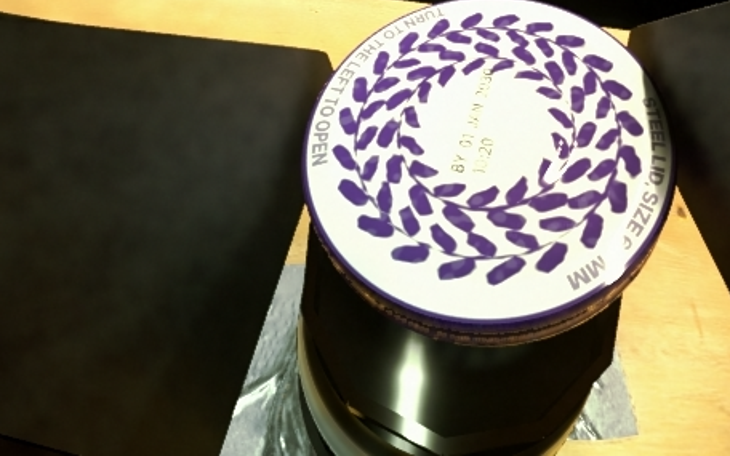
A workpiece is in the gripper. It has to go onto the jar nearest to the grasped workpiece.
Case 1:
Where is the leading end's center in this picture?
(486, 146)
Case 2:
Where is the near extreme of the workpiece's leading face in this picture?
(433, 339)
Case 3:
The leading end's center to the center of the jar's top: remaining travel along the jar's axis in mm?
12.4 mm
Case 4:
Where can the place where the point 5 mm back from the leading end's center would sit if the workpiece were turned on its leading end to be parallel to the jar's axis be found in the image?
(491, 131)
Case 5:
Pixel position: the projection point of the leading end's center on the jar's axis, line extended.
(477, 219)
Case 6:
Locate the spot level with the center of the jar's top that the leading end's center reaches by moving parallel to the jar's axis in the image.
(477, 178)
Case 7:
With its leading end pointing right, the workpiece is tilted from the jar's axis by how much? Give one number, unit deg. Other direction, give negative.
9
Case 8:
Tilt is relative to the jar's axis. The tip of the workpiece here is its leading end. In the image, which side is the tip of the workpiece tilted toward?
Right
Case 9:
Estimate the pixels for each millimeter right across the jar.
5.3
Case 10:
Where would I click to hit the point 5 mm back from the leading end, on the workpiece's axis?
(485, 132)
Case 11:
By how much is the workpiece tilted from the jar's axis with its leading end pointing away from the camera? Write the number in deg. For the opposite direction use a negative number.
8
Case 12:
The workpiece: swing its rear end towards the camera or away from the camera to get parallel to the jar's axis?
Away
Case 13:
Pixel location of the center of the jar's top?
(468, 248)
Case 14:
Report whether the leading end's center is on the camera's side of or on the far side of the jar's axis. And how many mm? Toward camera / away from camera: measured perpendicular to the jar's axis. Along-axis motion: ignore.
Far side, 14.9 mm
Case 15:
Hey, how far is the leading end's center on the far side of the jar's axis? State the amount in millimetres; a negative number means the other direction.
14.9
